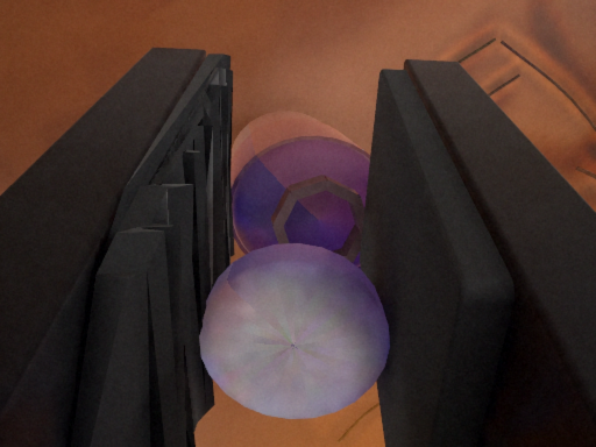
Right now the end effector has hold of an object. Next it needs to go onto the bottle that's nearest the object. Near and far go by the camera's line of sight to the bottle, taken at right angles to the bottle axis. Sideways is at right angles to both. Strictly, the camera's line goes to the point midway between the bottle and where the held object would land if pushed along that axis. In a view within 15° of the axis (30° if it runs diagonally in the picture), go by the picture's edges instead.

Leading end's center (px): [294, 315]
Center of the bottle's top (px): [322, 228]
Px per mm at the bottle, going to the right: 7.3
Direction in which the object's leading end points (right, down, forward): [0.00, -0.23, 0.97]
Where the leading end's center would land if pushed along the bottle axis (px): [277, 247]
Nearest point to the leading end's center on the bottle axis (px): [355, 289]
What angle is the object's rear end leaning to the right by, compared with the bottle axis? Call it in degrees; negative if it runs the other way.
-5
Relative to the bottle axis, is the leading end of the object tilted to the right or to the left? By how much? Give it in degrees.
Right, 5°
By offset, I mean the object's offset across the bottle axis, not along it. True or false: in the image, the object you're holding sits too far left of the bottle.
True
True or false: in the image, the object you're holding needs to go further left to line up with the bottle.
False
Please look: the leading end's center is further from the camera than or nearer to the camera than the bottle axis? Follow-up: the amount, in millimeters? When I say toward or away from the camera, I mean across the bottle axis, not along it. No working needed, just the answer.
Further, 0.2 mm
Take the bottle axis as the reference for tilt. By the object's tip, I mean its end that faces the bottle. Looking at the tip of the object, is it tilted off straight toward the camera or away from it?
Away
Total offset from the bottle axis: 6.8 mm
